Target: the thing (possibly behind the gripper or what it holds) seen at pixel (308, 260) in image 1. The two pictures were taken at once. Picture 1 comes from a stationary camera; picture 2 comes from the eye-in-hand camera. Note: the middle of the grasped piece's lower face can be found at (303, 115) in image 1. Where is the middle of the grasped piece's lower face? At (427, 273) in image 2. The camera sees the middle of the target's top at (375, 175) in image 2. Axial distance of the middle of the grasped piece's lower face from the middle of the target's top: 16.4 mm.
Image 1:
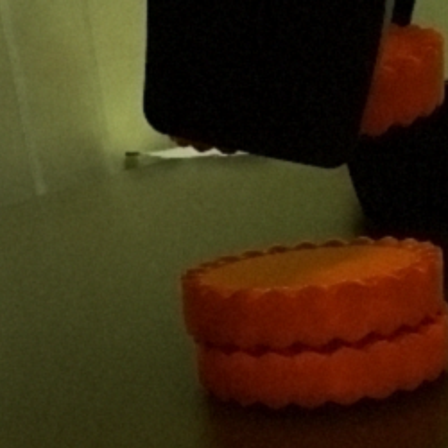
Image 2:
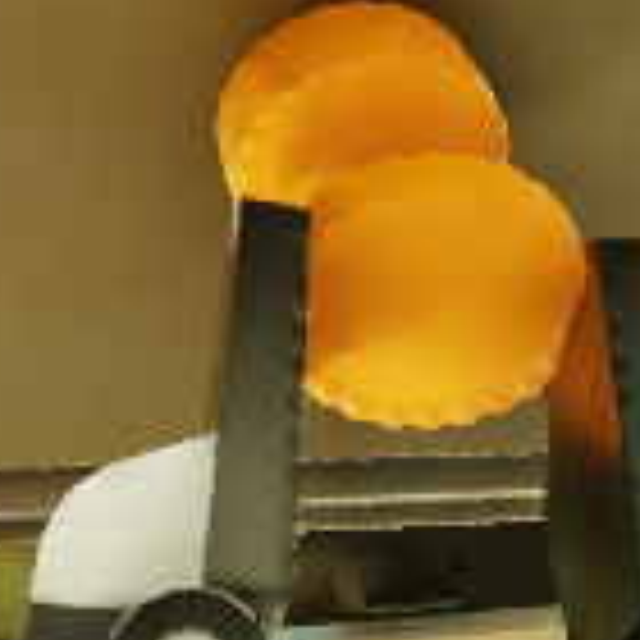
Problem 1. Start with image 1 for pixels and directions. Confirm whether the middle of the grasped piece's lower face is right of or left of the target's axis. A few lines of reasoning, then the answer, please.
Leading end at (303, 115), target at (308, 260)
Gap along the axis ≈ 16.4 mm
Pushed straight on, it lands at (313, 257)
Its miss has a component of 5.3 px right
Scale that way ≈ 8.18 px/mm
Offset = 5.3 / 8.18 = 0.6 mm
Final answer: Right
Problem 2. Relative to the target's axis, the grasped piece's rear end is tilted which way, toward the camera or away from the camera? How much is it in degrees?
Toward, 10°
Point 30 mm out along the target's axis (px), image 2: (446, 367)
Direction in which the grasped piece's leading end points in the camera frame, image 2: [-0.09, -0.54, 0.84]
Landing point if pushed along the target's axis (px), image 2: (390, 177)
